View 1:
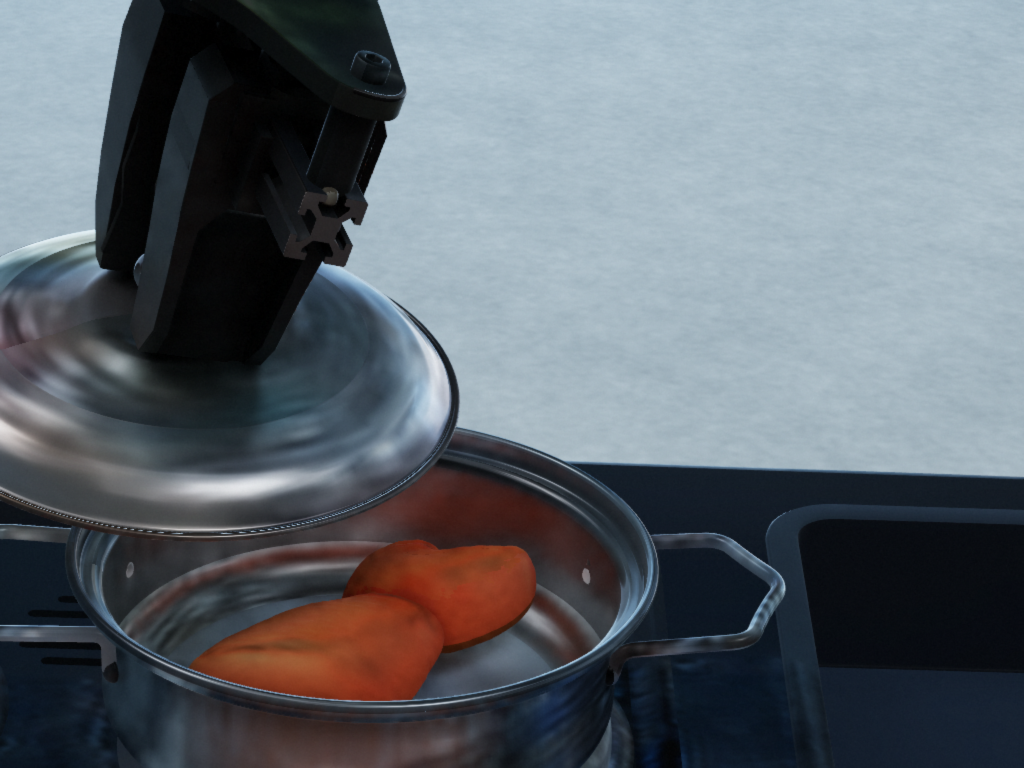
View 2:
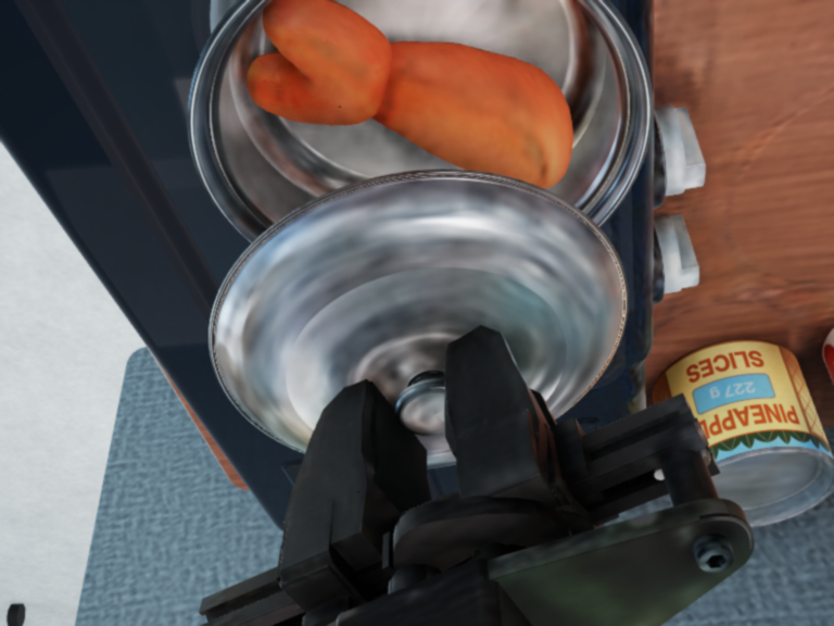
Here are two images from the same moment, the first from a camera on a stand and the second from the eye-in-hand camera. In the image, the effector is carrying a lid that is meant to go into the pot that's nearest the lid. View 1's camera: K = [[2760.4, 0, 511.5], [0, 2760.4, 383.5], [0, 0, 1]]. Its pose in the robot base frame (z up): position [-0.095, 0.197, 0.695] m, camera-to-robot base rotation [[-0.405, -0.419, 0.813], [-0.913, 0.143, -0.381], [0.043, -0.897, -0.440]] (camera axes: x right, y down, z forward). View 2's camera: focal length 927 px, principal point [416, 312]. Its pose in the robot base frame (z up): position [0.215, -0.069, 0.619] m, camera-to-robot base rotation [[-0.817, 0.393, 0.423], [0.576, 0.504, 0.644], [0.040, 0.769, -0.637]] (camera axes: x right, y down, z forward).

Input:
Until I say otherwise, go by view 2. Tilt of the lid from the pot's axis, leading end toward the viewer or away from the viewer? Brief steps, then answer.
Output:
Leading end at [421, 335]
20 mm back along its center line: [433, 402]
If it were straight, that would be at [425, 408]
The difference has a component of 4.8 px toward the viewer
At about 2.61 px/mm, that's 4.8 / 2.61 = 1.8 mm
Its rear end leans asin(1.8 / 20) = 5° that way, so its leading end points away from the viewer
=> away
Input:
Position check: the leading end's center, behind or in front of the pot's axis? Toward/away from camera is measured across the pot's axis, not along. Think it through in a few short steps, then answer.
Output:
View 2: leading end at [421, 335], pot at [420, 147]
View 1: leading end at [179, 384], pot at [364, 550]
Let g be the gap along the axis, d the offset away from view 2's camera, and s the offset to the right in view 2
s ≈ -2.4 mm
In view 2 it looks 42.2 mm out along the axis: 0.65 g + 0.76 d + 0.01 s = 42.2
In view 1 it looks -31.8 mm across the axis (right is positive): -0.98 d - 0.19 s = -31.8
Solving: g = 26.5 mm, d = 32.9 mm
=> behind
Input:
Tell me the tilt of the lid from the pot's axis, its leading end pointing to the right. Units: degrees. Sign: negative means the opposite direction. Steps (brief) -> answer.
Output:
Leading end at [421, 335]
20 mm back along its center line: [433, 402]
If it were straight, that would be at [425, 408]
The difference has a component of 7.8 px to the right
At about 4.66 px/mm, that's 7.8 / 4.66 = 1.7 mm
Its rear end leans asin(1.7 / 20) = 5° that way, so its leading end points to the left
=> -5
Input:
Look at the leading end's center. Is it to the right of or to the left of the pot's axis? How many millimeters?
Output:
left, 2.4 mm
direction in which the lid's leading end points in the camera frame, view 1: [-0.12, 0.84, 0.52]
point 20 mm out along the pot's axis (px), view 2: [425, 211]
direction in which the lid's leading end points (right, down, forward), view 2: [-0.12, -0.70, 0.70]
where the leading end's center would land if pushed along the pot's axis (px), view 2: [416, 251]
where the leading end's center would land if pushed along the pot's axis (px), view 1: [180, 522]
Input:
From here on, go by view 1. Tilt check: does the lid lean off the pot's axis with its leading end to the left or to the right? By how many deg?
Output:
left, 4 degrees
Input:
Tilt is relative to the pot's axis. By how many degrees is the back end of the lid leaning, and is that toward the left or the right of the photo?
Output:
4°, toward the right.
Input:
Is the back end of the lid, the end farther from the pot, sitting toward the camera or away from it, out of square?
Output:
Toward the camera
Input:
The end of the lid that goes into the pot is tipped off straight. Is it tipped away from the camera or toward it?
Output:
away
